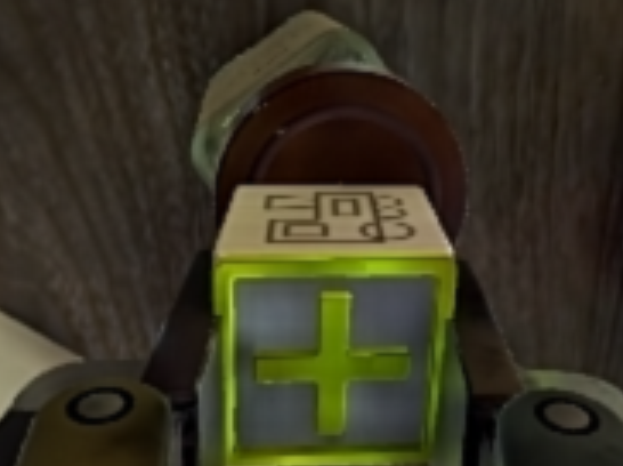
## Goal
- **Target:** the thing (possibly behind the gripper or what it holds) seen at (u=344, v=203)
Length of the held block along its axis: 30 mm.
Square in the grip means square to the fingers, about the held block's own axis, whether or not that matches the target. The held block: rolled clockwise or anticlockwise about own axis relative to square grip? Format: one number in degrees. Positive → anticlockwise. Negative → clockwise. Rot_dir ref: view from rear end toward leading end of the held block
2
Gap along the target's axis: 10.5 mm
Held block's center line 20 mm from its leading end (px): [330, 331]
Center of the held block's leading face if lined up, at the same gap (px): [353, 223]
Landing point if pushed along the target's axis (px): [321, 249]

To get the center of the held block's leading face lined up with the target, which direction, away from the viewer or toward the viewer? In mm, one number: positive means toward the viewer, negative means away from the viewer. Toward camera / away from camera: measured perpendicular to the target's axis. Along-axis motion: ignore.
6.4
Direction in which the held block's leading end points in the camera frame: [-0.04, -0.31, 0.95]
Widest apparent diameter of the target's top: 260 px
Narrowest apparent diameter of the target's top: 245 px

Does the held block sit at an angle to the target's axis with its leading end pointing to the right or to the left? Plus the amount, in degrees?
5° right

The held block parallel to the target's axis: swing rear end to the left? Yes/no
No
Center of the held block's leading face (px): [328, 272]
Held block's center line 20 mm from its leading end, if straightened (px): [344, 329]
